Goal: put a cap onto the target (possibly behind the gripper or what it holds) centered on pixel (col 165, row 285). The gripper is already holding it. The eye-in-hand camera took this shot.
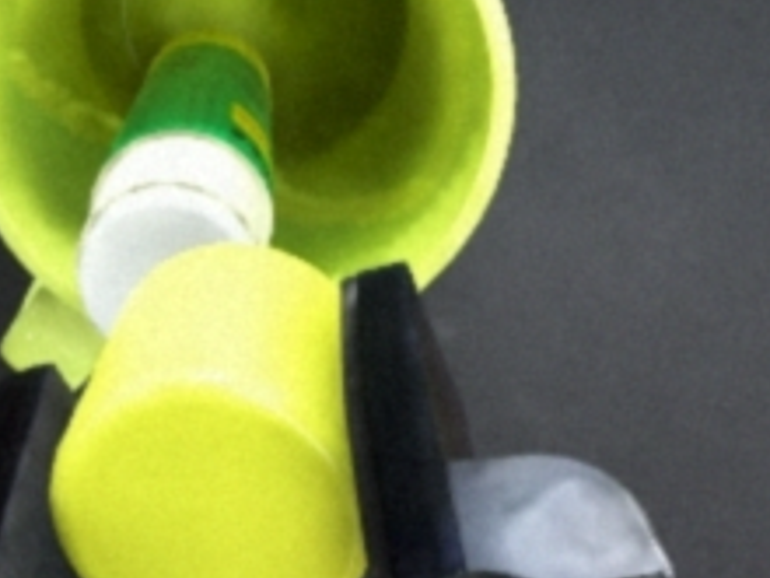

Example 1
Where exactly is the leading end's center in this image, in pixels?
(240, 361)
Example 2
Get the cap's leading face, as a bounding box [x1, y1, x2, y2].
[113, 243, 371, 472]
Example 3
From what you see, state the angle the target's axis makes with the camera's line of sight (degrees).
26.2
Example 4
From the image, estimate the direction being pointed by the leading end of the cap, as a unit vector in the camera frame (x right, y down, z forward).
[0.17, -0.31, 0.93]
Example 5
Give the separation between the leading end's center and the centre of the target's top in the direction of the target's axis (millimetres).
19
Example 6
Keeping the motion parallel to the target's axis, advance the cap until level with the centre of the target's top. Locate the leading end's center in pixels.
(243, 290)
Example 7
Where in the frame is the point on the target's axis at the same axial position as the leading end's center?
(149, 355)
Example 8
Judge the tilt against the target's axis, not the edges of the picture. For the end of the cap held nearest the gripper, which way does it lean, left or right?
left
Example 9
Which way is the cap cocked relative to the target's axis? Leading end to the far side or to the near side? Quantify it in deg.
0.7° to the near side
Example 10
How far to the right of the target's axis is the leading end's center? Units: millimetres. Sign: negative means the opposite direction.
+11
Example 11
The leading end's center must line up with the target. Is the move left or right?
left
